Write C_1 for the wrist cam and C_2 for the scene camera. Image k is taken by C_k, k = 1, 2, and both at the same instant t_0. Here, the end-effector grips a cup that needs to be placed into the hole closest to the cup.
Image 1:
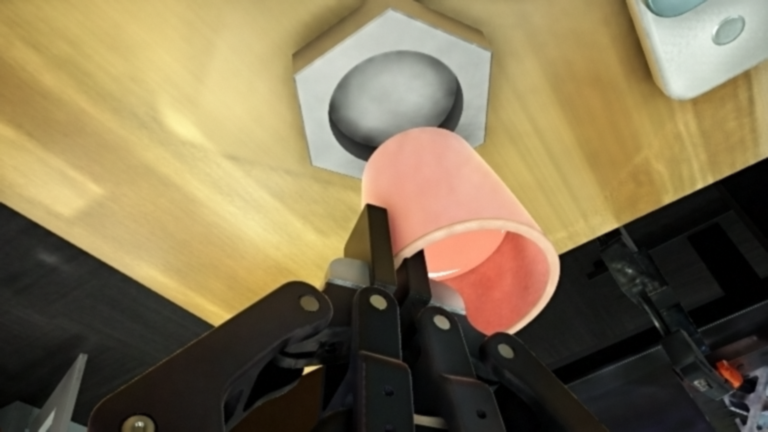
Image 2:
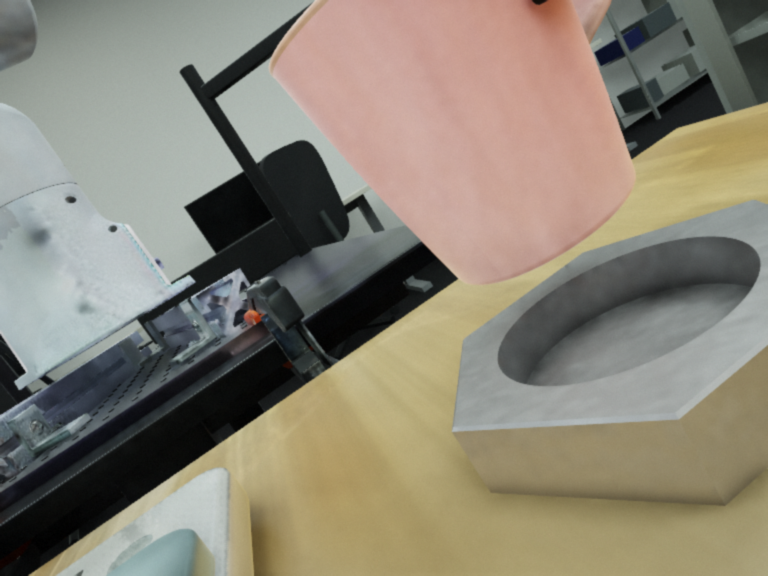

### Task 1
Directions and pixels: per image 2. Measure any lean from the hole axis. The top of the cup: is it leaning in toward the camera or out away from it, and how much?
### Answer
In toward the camera, 4.1 degrees

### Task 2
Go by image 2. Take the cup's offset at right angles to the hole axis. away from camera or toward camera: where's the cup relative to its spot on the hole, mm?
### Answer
away from camera, 19.8 mm

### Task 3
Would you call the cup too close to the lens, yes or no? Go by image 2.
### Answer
No

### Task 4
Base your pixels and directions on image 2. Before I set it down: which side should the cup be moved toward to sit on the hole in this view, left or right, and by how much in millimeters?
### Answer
Right, 5.4 millimeters

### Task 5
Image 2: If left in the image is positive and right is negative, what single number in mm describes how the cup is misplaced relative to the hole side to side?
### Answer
+5.4 mm

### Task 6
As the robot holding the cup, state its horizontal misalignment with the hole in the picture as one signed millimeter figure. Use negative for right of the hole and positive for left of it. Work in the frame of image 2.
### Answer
+5.4 mm

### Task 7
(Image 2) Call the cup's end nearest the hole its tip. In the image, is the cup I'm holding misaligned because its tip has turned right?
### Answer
Yes
